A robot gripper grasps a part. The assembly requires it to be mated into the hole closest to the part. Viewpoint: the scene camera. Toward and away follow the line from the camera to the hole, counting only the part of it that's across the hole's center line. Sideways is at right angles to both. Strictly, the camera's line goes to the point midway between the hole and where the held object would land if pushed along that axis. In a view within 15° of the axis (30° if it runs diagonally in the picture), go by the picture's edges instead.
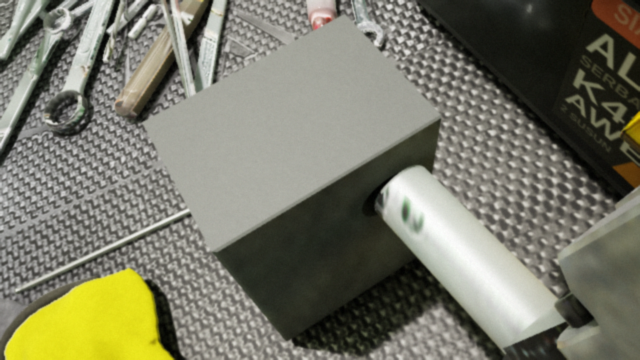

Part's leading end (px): (397,187)
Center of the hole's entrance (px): (390,193)
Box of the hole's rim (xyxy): [361, 168, 419, 216]
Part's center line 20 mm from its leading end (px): (451,243)
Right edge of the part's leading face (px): (422,165)
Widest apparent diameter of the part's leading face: 65 px
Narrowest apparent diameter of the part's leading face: 21 px
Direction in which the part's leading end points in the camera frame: [-0.59, -0.68, 0.43]
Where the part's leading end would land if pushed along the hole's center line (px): (394,183)
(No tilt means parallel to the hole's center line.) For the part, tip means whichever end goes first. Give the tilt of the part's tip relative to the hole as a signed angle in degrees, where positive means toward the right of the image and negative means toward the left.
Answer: -4°
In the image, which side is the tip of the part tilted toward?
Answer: Left
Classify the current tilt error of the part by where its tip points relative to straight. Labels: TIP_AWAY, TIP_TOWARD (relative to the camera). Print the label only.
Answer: TIP_TOWARD
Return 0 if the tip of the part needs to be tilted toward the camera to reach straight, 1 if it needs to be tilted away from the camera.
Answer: 1
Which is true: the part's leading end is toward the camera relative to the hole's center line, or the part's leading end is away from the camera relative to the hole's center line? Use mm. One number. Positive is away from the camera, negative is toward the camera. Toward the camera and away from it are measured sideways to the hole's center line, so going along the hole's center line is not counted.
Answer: -4
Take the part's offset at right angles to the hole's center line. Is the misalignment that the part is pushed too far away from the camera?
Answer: No
